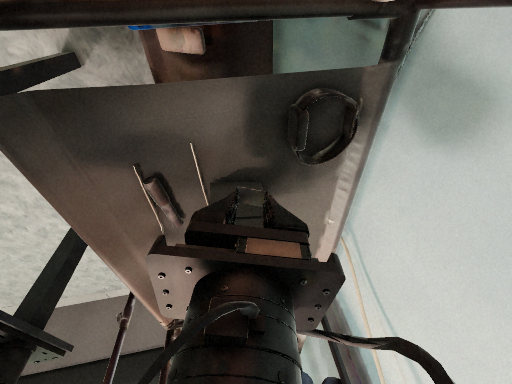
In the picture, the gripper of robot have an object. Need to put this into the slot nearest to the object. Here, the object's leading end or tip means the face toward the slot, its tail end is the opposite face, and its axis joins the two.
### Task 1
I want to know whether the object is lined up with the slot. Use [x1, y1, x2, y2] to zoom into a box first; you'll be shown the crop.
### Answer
[210, 150, 310, 250]
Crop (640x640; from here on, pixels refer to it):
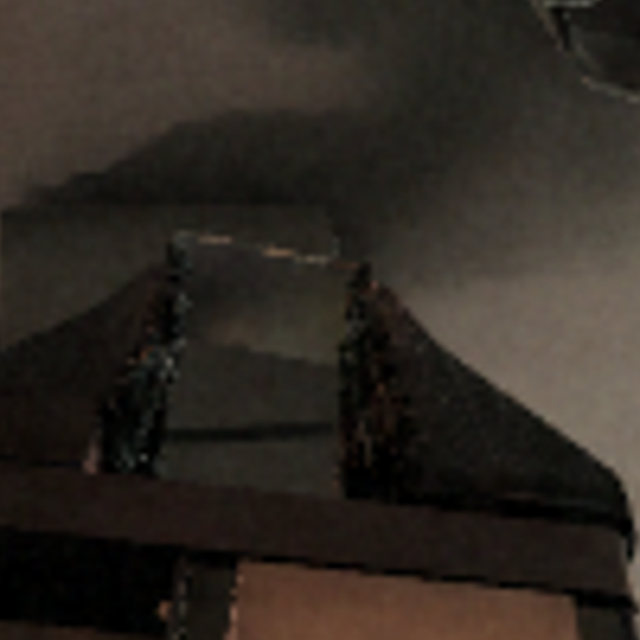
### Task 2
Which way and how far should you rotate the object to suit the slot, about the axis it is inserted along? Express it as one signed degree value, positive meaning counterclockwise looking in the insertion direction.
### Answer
+19.2°
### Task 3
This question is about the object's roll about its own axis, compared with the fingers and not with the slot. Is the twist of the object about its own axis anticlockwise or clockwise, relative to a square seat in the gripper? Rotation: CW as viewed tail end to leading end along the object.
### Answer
clockwise
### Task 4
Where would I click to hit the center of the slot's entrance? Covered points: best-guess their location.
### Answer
(251, 433)
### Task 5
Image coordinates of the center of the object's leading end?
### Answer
(259, 350)
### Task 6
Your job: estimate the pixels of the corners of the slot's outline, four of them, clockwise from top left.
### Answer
(152, 430), (343, 421), (348, 436), (154, 445)
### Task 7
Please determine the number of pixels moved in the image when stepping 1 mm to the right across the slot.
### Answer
6.1
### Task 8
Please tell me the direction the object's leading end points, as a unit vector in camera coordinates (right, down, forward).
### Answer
[-0.11, 0.78, 0.62]
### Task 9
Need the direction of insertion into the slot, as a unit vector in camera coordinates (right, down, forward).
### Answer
[-0.11, 0.78, 0.62]
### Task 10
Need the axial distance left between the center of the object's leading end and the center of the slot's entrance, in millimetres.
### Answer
18.8 mm
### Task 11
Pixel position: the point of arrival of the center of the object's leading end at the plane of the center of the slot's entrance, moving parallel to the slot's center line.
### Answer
(249, 434)
